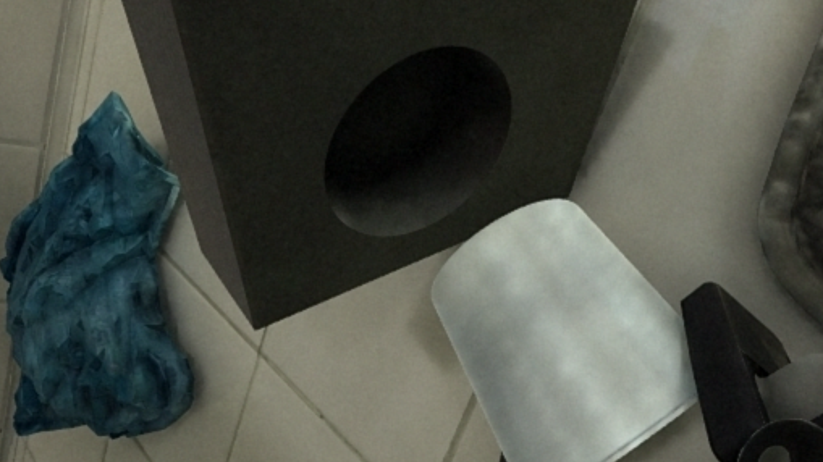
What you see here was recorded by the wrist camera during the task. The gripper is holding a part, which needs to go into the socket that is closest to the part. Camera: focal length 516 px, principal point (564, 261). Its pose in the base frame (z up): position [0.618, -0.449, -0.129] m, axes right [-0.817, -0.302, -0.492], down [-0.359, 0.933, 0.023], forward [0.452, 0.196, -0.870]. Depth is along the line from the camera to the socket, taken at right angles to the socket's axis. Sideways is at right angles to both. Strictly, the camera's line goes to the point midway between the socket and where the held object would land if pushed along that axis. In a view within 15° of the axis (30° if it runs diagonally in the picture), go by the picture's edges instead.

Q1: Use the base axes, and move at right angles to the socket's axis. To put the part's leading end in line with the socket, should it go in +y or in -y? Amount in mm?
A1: -y, 10.7 mm

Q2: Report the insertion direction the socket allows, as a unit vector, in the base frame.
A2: [0.95, -0.31, 0.00]

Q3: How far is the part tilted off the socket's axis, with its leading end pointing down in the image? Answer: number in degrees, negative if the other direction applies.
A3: -11

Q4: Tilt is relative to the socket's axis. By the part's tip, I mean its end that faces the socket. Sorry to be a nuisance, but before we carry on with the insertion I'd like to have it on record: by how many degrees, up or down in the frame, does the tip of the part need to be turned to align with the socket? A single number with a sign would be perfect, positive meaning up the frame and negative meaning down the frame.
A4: -11°

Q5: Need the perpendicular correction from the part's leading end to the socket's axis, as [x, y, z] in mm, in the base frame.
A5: [-3.5, -10.7, 15.7]

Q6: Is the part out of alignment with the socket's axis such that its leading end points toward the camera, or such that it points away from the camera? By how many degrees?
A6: Toward, 5°

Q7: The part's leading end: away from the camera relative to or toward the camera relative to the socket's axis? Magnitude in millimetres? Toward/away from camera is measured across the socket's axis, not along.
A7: Away, 18.9 mm

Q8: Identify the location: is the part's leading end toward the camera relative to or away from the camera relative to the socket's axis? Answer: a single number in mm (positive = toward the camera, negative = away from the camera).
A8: -18.9

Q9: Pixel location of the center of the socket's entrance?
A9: (428, 150)

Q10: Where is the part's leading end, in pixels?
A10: (506, 253)

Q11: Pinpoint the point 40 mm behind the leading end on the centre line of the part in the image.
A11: (616, 418)

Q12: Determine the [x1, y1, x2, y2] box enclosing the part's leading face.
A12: [428, 195, 577, 304]

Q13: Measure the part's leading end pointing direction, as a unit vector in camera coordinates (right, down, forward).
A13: [-0.55, -0.78, 0.30]

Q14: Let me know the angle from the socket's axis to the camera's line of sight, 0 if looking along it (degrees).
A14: 50°

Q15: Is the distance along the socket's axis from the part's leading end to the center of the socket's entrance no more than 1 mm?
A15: No

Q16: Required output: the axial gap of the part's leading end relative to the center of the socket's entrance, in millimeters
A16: 17.4 mm

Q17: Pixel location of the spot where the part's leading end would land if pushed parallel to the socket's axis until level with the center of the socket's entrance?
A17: (456, 205)
